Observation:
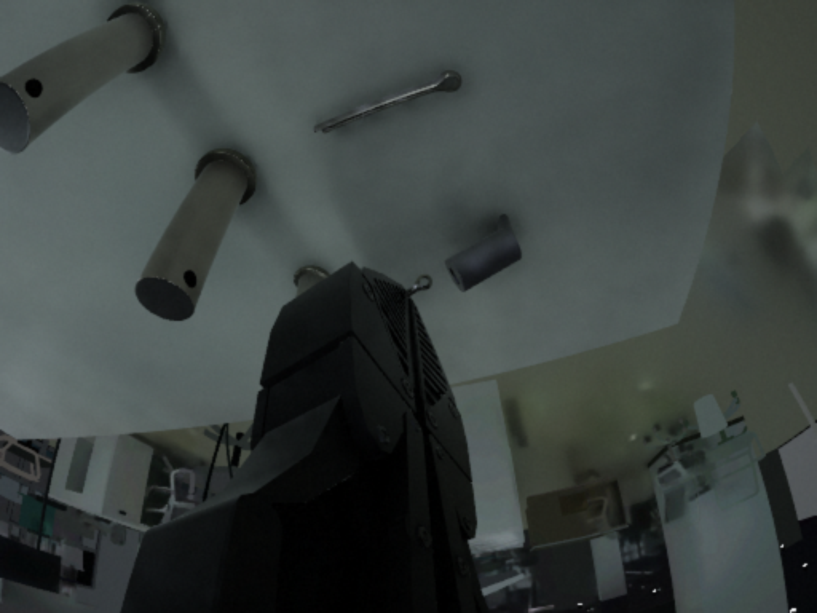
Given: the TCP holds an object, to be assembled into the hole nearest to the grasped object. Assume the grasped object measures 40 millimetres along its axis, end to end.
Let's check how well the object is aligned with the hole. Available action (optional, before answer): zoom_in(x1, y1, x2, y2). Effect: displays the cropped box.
zoom_in(340, 180, 500, 340)
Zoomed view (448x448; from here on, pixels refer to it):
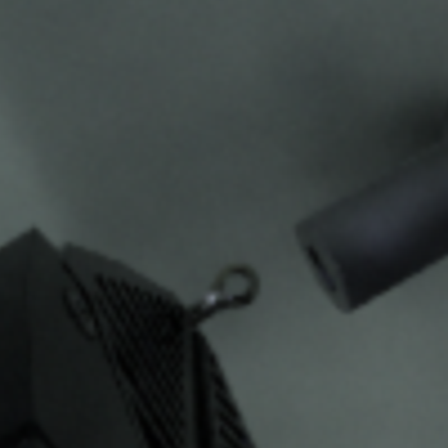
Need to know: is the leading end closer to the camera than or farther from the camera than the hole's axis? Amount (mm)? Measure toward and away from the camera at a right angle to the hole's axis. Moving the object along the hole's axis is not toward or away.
Unclear from this view: probably between 10.0 mm closer and 3.0 mm farther. I'd look again from closer, or from another side.
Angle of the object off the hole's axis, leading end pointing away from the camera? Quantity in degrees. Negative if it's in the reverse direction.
-1.5
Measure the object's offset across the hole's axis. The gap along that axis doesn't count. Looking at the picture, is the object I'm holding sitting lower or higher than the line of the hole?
higher
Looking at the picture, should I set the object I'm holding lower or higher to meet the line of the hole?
lower
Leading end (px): (256, 272)
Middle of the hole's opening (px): (321, 268)
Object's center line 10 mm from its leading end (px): (198, 311)
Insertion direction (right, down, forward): [0.87, -0.49, 0.07]
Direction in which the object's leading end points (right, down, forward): [0.82, -0.57, 0.04]
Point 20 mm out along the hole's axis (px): (200, 336)
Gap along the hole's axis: 8.6 mm
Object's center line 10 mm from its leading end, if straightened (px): (195, 306)
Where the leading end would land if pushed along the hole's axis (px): (307, 243)
